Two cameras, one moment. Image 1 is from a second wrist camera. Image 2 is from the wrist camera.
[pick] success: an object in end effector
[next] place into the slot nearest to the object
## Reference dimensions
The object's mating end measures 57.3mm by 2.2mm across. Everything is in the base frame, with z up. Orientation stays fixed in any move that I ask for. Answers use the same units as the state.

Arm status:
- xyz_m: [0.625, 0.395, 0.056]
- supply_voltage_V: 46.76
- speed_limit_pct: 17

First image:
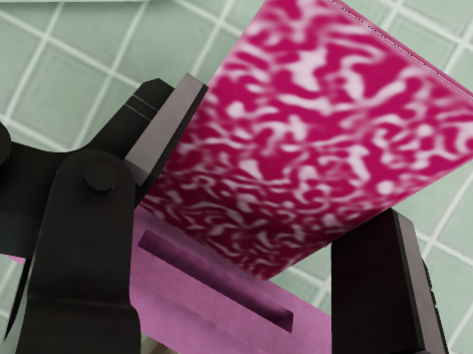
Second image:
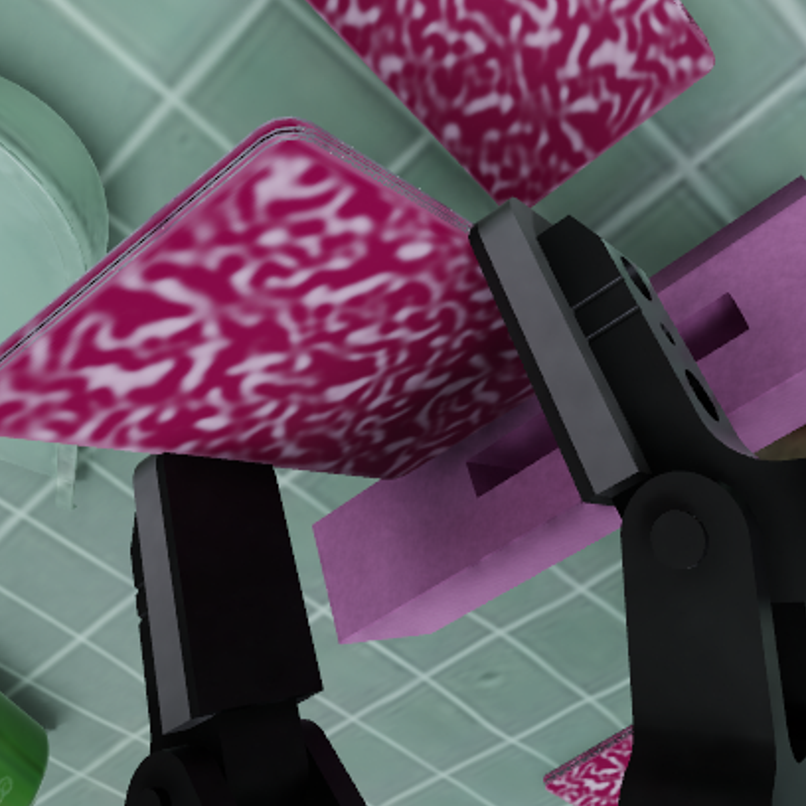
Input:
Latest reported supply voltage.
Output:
46.76 V
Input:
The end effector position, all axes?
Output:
[0.625, 0.395, 0.056]
